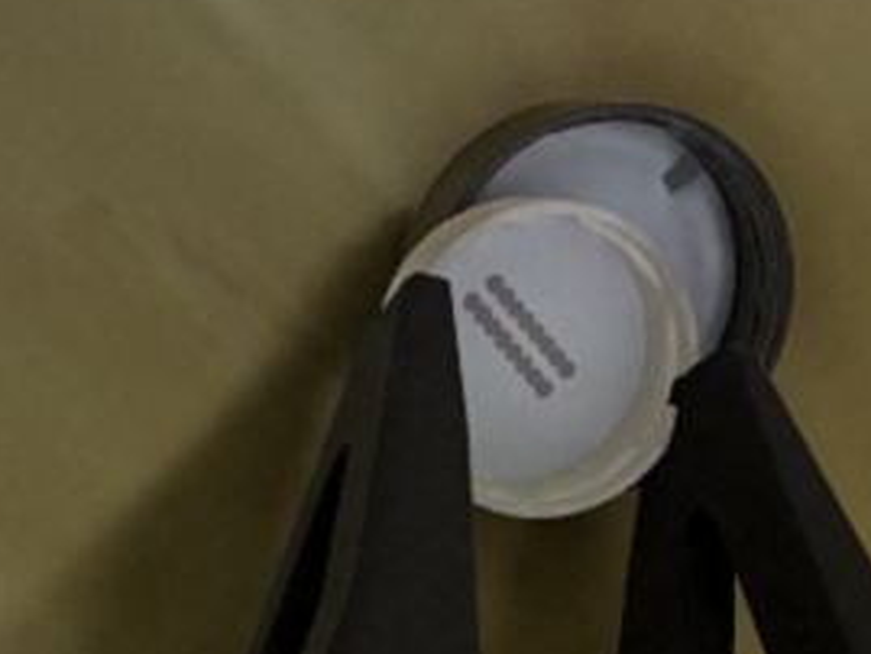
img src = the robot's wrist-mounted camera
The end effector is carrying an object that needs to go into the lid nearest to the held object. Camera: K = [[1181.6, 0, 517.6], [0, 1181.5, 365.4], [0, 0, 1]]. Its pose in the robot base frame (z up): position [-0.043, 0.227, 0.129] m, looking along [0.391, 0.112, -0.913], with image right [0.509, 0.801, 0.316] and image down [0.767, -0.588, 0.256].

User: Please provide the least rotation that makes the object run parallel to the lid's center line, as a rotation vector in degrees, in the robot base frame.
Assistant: [3, 4, 0]
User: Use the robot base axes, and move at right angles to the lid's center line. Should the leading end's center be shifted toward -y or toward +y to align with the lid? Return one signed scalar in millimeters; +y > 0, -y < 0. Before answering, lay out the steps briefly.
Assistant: Move to the right ≈ 12.8 mm, along [0.54, 0.84, 0.00]
Move toward the bottom of the picture ≈ -2.3 mm, along [0.84, -0.54, 0.00]
y: 12.8 × 0.84 + -2.3 × -0.54 = 12.0 mm
=> 12.0
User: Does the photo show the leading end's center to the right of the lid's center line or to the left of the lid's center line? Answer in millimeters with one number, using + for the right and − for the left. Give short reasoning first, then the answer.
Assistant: Leading end at [517, 344], lid at [619, 306]
Gap along the axis ≈ 3.6 mm
Pushed straight in, it lands at [506, 336]
Its miss has a component of 113.0 px to the left
Scale that way ≈ 8.8 px/mm
Offset = 113.0 / 8.8 = 12.8 mm
=> -12.8
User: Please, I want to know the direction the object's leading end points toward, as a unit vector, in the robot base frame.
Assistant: [0.07, -0.05, -1.00]
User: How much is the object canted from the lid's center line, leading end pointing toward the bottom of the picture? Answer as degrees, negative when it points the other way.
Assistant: 5
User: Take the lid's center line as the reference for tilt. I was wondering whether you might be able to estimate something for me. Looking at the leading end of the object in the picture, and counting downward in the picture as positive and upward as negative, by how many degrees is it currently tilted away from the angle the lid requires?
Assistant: +5°
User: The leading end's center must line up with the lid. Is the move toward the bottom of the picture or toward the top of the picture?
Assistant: up
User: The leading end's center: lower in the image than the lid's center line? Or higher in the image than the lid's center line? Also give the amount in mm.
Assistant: lower, 2.3 mm
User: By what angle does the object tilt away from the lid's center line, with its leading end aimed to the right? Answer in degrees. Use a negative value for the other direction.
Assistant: 0
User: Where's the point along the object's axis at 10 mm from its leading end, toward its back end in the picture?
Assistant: [551, 361]
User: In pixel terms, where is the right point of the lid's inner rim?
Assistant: [787, 294]
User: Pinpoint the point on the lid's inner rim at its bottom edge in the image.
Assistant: [615, 484]
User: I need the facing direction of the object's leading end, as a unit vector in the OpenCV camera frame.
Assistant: [-0.32, -0.18, 0.93]
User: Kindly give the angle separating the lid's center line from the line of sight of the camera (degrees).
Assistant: 27°
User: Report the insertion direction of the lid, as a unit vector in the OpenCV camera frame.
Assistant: [-0.32, -0.26, 0.91]
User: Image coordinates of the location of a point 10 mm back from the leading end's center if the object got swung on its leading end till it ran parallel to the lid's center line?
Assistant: [550, 370]
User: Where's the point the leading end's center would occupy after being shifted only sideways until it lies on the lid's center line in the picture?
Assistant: [633, 314]
